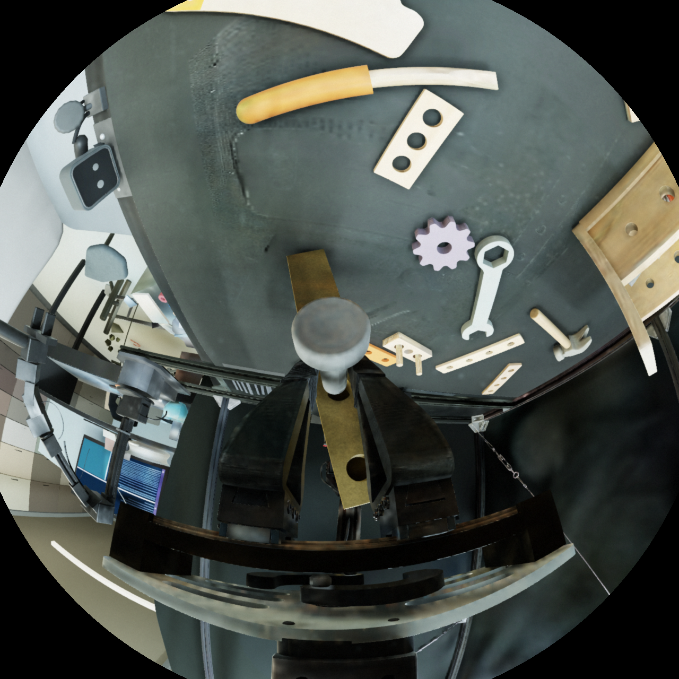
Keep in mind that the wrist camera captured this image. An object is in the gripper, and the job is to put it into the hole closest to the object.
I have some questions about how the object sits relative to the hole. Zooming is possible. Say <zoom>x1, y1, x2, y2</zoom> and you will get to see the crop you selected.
<zoom>270, 320, 370, 420</zoom>
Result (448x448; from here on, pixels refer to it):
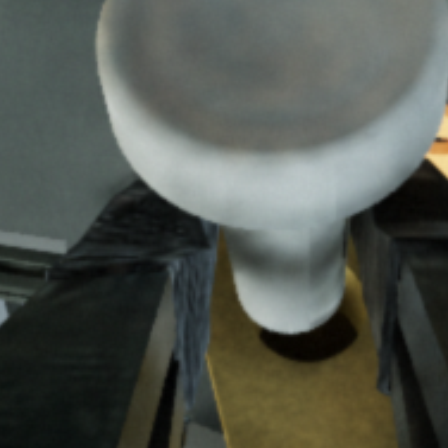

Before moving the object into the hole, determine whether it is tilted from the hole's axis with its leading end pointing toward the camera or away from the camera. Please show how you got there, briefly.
If it were straight, the object would be seen about 21° from end-on
It's seen about 25° from end-on
Its back end leans 25 - 21 = 4° away from the camera, so its leading end points toward the camera
So: Toward

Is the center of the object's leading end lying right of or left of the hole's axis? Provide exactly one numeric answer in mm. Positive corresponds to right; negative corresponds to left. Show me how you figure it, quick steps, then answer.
Leading end at (290, 285), hole at (308, 306)
Gap along the axis ≈ 8.0 mm
Pushed straight in, it lands at (292, 306)
Its miss has a component of 15.9 px left
Scale that way ≈ 7.4 px/mm
Offset = 15.9 / 7.4 = 2.1 mm
So: -2.1

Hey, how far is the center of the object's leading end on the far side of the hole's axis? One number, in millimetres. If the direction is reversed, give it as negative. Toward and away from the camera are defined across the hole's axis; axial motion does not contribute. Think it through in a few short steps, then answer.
Leading end at (290, 285), hole at (308, 306)
Gap along the axis ≈ 8.0 mm
Pushed straight in, it lands at (292, 306)
Its miss has a component of 1.4 px away from the camera
Scale that way ≈ 6.88 px/mm
Offset = 1.4 / 6.88 = 0.2 mm
So: 0.2

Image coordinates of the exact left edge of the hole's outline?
(249, 308)

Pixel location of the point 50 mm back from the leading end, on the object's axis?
(275, 55)

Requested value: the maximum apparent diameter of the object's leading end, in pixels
108 px

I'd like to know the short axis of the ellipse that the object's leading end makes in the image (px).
96 px

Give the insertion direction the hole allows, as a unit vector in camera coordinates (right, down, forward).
[0.00, 0.51, 0.86]

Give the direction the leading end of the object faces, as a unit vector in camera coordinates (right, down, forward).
[0.01, 0.57, 0.82]

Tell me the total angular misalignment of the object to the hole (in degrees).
4°
